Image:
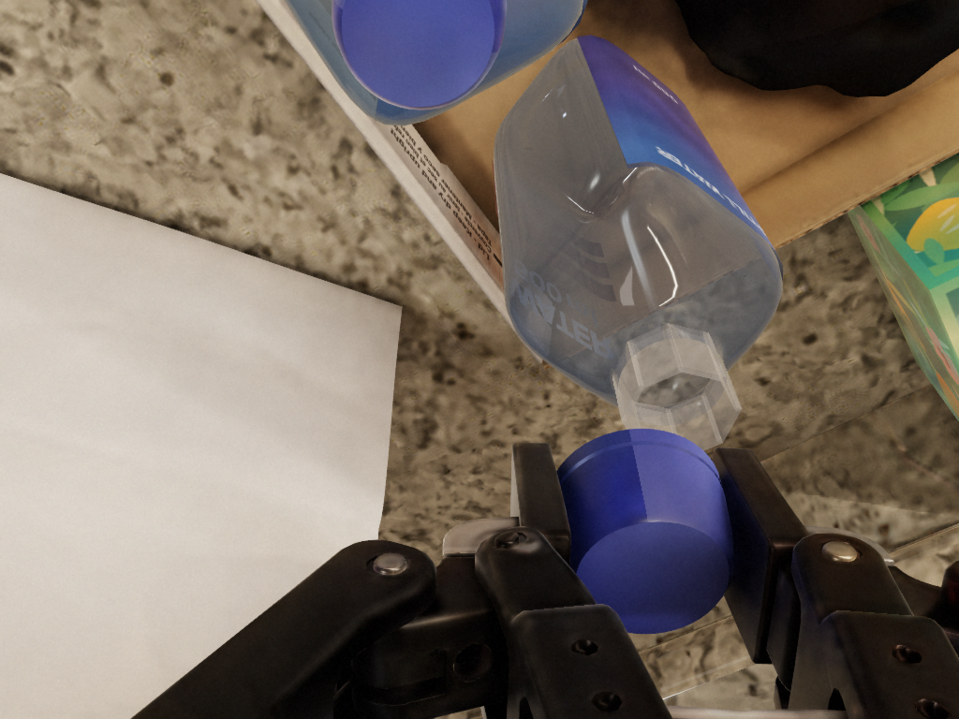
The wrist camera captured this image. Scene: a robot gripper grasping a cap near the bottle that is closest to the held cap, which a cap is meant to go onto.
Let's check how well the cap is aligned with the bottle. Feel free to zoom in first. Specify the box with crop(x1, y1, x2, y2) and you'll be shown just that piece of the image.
crop(320, 210, 820, 710)
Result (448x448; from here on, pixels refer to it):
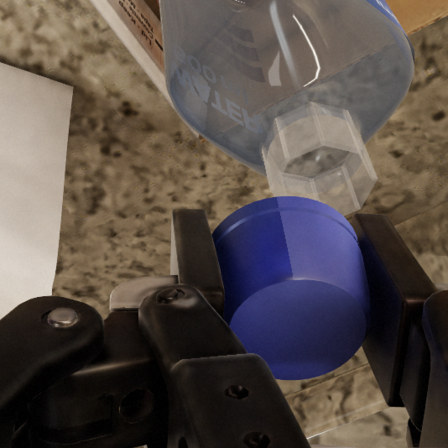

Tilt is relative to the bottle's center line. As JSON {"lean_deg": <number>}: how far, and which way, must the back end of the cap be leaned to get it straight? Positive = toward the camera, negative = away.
{"lean_deg": -4}

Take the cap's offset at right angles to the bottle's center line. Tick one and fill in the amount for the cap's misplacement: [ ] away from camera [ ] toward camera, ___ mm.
Toward camera, 12.3 mm

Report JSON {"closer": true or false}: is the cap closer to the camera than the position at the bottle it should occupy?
{"closer": true}

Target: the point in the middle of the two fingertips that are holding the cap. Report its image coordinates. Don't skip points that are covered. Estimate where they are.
[275, 255]

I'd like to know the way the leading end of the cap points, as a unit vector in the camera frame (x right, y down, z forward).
[0.01, -0.51, 0.86]

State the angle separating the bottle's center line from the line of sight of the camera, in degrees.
40°
